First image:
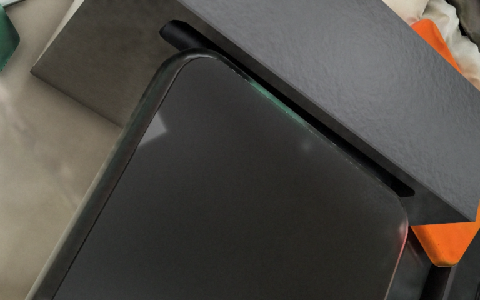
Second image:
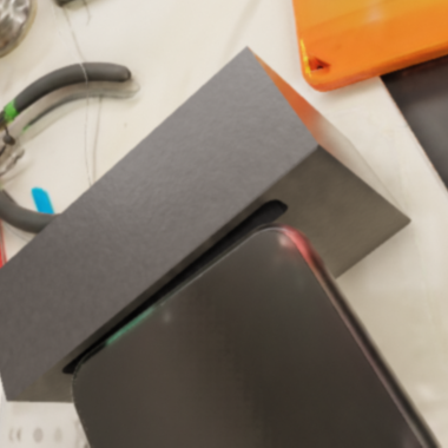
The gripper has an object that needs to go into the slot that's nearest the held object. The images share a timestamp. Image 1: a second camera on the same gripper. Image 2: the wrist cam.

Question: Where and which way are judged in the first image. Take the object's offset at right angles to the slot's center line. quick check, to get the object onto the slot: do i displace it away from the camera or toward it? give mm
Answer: away from the camera, 2 mm
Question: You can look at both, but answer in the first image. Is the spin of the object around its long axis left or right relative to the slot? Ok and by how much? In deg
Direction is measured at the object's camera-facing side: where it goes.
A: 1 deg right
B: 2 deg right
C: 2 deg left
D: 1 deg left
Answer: B
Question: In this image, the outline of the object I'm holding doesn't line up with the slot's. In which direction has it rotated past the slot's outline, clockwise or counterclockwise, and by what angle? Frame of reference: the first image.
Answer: Clockwise, 2°.
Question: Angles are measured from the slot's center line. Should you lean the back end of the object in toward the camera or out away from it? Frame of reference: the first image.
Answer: toward
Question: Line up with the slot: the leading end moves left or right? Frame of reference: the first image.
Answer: left
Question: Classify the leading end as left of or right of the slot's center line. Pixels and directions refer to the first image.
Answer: right
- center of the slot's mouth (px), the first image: x=299, y=121
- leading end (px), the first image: x=310, y=130
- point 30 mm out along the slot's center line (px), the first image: x=259, y=234
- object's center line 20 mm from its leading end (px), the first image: x=277, y=204
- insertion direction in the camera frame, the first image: [0.34, -0.85, 0.40]
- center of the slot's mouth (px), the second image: x=170, y=292
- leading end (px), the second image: x=172, y=294
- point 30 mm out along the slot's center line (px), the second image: x=217, y=392
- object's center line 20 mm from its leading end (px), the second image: x=205, y=361
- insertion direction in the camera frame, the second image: [-0.43, -0.71, 0.55]
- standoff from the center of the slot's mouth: 2 mm
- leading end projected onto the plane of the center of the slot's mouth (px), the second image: x=169, y=287
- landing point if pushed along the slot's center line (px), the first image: x=312, y=122
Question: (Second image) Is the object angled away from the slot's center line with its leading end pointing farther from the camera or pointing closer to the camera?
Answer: closer
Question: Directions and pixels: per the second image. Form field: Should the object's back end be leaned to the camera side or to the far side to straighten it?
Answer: The back end should be leaned 5° to the camera side.
